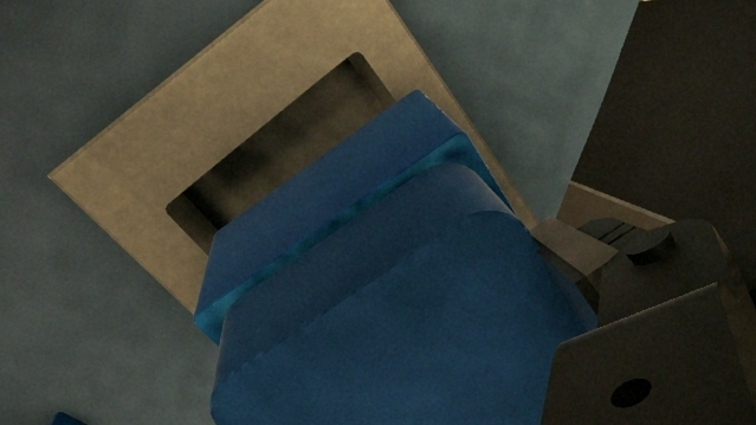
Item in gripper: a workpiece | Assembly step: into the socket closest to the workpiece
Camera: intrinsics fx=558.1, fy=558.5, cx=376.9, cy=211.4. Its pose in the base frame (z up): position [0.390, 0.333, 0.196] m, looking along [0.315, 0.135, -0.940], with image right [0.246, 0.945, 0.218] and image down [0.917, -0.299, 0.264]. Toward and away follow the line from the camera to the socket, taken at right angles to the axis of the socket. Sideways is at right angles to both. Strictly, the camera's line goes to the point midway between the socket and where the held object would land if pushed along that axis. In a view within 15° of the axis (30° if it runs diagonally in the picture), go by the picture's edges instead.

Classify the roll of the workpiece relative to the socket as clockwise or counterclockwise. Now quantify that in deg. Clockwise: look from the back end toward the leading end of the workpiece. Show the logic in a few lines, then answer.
Across its leading end, its midline runs from x=288, y=317 to x=482, y=185
Matched to the socket, that would run from x=290, y=319 to x=480, y=183
So it's rolled about 2° clockwise
So: clockwise, 2°

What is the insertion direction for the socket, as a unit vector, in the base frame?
[0.00, 0.00, -1.00]

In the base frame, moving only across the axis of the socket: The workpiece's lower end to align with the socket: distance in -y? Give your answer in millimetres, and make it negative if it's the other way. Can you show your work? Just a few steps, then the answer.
Move right ≈ -5.9 mm, along [-0.26, 0.97, 0.00]
Move away from the camera ≈ -12.1 mm, along [0.97, 0.26, 0.00]
y: -5.9 × 0.97 + -12.1 × 0.26 = -8.9 mm
So: +8.9

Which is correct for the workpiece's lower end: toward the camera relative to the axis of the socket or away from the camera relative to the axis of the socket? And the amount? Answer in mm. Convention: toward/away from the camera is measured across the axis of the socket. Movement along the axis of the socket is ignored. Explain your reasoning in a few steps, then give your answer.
Leading end at x=383, y=253, socket at x=337, y=220
Gap along the axis ≈ 7.6 mm
Pushed straight in, it lands at x=377, y=244
Its miss has a component of 40.7 px away from the camera
Scale that way ≈ 3.36 px/mm
Offset = 40.7 / 3.36 = 12.1 mm
So: away, 12.1 mm

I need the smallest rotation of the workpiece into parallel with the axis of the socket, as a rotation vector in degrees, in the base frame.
[-6, -7, 0]

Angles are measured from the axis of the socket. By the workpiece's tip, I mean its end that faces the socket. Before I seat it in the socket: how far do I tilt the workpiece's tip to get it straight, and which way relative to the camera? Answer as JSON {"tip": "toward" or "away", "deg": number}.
{"tip": "away", "deg": 5}

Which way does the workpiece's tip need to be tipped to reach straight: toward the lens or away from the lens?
Away from the lens, by 5°.

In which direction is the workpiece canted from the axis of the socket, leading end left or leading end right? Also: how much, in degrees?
right, 7°

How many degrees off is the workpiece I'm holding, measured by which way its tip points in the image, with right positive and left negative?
7°

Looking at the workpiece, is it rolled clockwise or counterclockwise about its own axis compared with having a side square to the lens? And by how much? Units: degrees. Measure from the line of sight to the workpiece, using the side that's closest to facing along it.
counterclockwise, 17°

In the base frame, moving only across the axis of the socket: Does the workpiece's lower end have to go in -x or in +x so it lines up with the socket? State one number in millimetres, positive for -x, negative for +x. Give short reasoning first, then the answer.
Move right ≈ -5.9 mm, along [-0.26, 0.97, 0.00]
Move away from the camera ≈ -12.1 mm, along [0.97, 0.26, 0.00]
x: -5.9 × -0.26 + -12.1 × 0.97 = -10.2 mm
So: +10.2

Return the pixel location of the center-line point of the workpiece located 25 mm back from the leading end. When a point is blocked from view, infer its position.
x=401, y=303

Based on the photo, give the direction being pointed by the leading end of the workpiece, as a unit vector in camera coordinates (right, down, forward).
[-0.15, -0.40, 0.90]

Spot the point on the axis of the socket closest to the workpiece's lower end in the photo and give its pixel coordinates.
x=342, y=228

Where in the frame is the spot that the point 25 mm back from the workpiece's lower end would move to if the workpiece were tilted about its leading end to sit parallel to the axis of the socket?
x=408, y=289
